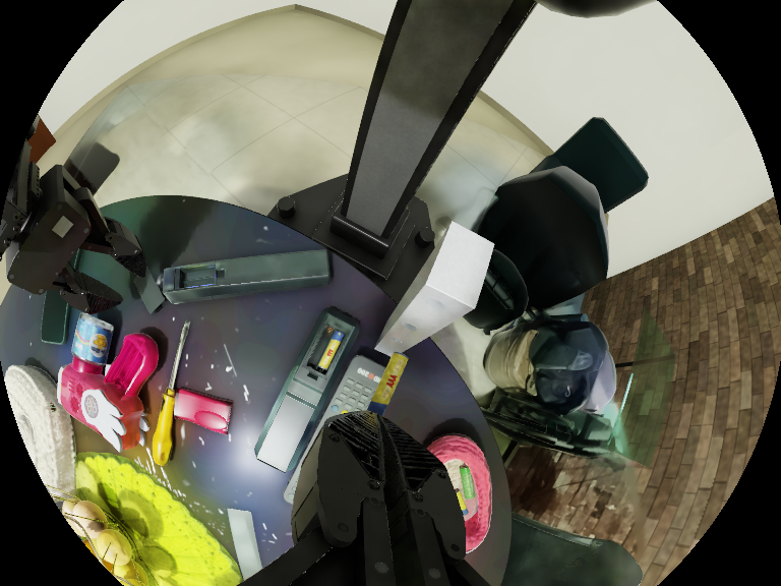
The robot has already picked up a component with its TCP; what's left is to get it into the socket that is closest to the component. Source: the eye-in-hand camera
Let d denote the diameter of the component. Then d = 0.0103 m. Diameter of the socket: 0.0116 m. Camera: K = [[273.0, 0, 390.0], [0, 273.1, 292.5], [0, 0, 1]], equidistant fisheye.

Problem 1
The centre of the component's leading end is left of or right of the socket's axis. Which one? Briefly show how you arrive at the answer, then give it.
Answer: Leading end at (401, 354), socket at (409, 327)
Gap along the axis ≈ 19.1 mm
Pushed straight in, it lands at (413, 328)
Its miss has a component of 3.3 px right
Scale that way ≈ 1.54 px/mm
Offset = 3.3 / 1.54 = 2.1 mm
So: Right
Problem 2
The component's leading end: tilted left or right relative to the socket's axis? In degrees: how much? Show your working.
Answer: Leading end at (401, 354)
30 mm back along its center line: (381, 398)
If it were straight, that would be at (381, 398)
The difference has a component of 0.1 px right
At about 1.64 px/mm, that's 0.1 / 1.64 = 0.1 mm
Its back end leans asin(0.1 / 30) = 0° that way
So: 0 degrees
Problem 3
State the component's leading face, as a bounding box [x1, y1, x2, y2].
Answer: [393, 350, 408, 358]
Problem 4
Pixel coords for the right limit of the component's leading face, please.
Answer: (408, 357)
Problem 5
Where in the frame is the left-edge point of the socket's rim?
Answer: (401, 323)
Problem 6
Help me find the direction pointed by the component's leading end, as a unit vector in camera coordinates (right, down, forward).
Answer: [0.41, -0.83, 0.39]
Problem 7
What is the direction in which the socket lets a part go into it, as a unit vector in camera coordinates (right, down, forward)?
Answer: [0.41, -0.84, 0.36]
